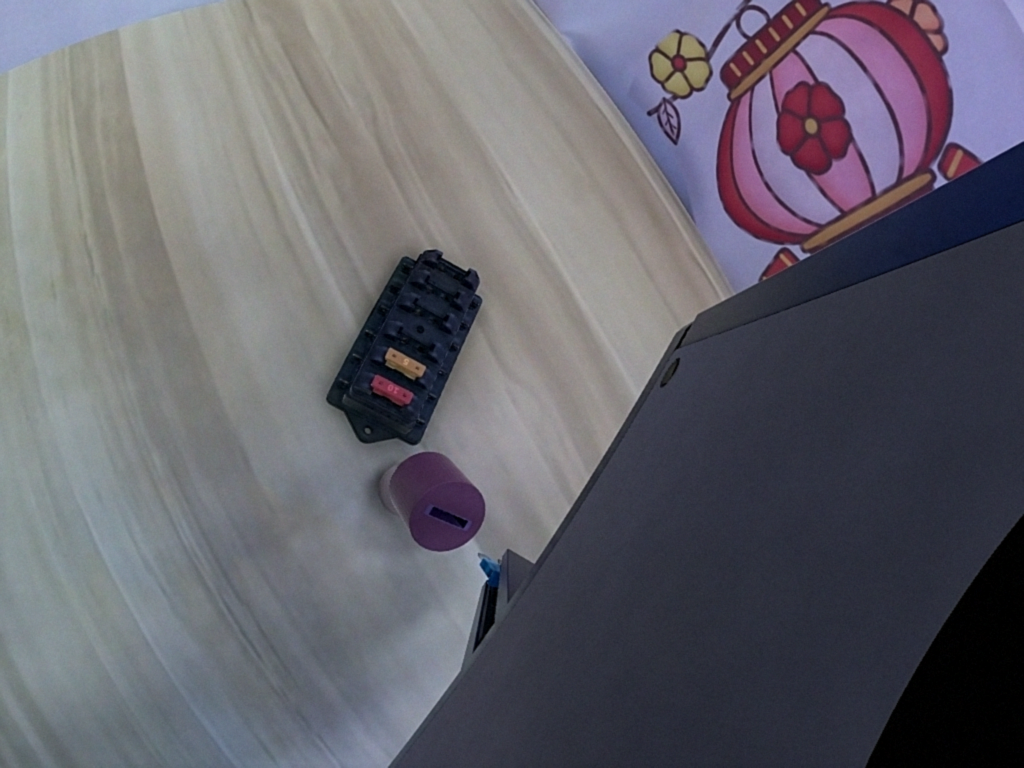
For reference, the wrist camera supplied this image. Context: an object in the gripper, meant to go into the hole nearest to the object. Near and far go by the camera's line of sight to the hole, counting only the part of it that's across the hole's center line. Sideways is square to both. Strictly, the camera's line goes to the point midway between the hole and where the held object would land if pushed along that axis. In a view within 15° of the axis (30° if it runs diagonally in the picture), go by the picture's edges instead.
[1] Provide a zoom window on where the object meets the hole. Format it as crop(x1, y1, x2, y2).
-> crop(390, 470, 530, 610)
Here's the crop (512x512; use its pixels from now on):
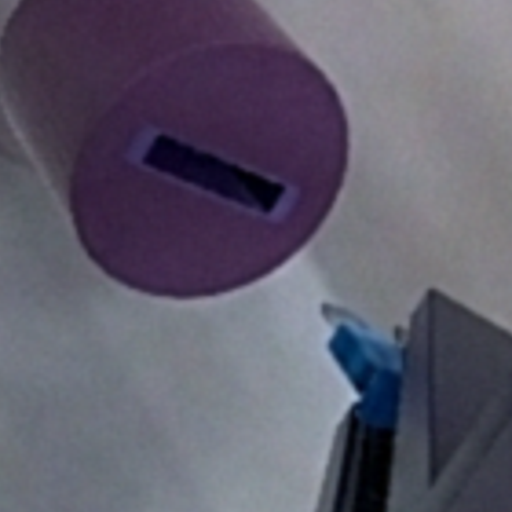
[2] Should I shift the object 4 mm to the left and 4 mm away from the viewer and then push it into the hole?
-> Not yet. That move goes the wrong way. Tilt the object's tail end 2.9° away from the viewer, pivoting on its leading end. Turn it 2.7° clockwise, as seen from its tail end. Move the object 4 mm to the left and 4 mm toward the viewer. Then slide it straight in.
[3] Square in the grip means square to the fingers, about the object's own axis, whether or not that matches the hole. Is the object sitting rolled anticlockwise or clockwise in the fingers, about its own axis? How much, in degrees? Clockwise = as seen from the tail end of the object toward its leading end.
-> 2.1° anticlockwise
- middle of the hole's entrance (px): [215, 175]
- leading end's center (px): [372, 320]
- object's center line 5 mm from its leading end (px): [392, 346]
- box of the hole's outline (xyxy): [140, 133, 286, 215]
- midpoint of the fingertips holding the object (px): [501, 430]
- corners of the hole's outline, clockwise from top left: [159, 133], [286, 187], [268, 215], [140, 162]
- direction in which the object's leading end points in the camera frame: [-0.43, -0.24, 0.87]
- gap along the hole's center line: 30 mm
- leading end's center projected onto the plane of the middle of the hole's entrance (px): [256, 177]
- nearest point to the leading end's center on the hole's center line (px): [326, 321]
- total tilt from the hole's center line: 3.0°
